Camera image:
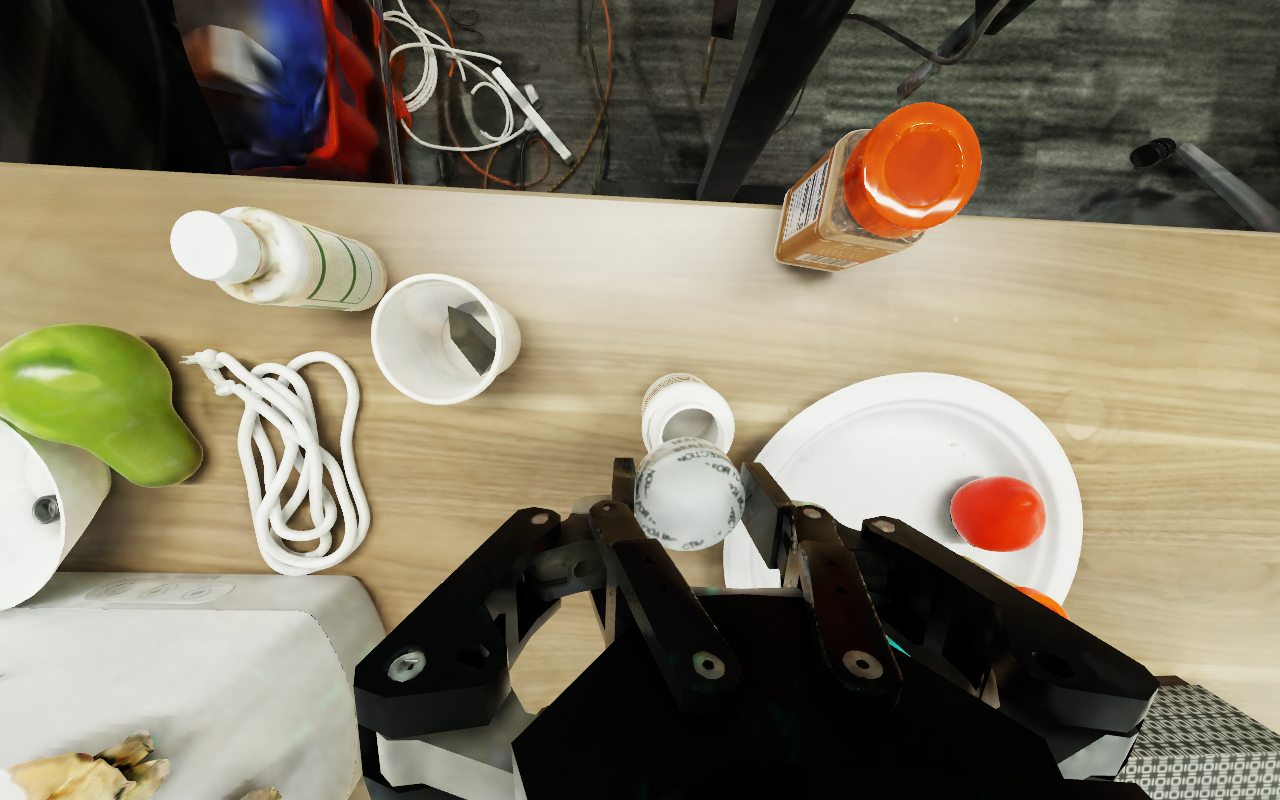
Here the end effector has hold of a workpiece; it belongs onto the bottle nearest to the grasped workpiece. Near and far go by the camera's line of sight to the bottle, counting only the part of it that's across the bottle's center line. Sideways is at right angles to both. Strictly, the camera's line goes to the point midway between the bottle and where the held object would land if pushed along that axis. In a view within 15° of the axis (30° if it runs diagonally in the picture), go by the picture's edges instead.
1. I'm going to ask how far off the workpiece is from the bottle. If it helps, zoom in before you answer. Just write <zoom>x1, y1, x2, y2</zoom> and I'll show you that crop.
<zoom>550, 350, 770, 570</zoom>
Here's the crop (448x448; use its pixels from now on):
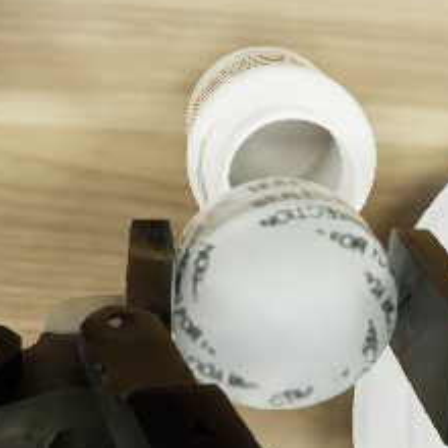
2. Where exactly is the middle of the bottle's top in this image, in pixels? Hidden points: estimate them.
(291, 181)
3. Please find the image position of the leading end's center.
(273, 271)
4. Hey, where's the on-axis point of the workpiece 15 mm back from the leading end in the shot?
(287, 309)
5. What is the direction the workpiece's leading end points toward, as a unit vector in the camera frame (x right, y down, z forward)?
[-0.07, -0.27, 0.96]
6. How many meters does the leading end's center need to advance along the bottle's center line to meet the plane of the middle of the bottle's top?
Unclear when looking along the axis: about 0.0190 to 0.0400 m. A side view would settle it.
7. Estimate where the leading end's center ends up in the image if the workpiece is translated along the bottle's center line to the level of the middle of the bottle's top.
(260, 225)
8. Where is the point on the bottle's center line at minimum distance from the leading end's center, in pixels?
(310, 219)
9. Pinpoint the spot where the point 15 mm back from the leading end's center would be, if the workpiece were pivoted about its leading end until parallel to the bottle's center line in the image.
(281, 299)
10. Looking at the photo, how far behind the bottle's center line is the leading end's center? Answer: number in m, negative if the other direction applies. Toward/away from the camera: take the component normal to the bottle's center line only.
0.0069
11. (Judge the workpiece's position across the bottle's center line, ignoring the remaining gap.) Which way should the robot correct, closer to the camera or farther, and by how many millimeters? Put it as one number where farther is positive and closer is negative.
-6.9 mm
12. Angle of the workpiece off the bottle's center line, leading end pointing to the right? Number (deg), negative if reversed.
-1
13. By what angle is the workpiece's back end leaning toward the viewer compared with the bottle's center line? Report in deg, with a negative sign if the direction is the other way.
-8
